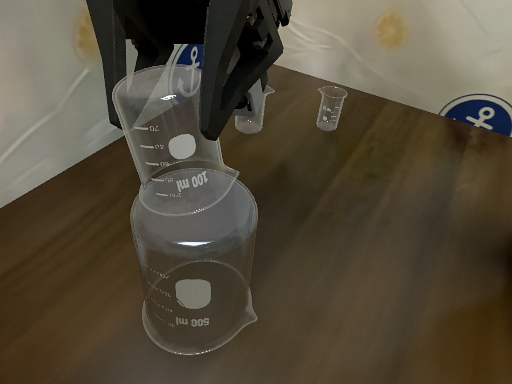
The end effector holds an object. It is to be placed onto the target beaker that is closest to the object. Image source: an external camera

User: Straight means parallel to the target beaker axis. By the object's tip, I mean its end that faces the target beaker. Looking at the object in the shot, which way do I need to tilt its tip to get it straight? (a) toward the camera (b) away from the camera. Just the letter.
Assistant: b
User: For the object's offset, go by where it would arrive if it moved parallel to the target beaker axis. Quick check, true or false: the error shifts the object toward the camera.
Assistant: True
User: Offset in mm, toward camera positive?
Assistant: 3 mm
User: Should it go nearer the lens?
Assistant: No
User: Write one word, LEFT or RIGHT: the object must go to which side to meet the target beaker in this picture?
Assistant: RIGHT
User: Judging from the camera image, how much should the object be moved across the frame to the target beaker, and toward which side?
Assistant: 3 mm toward the right
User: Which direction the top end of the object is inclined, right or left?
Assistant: It is inclined to the left.
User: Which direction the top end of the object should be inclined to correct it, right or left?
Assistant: It should be inclined to the right.
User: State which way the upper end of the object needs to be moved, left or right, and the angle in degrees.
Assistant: Right, 9 degrees
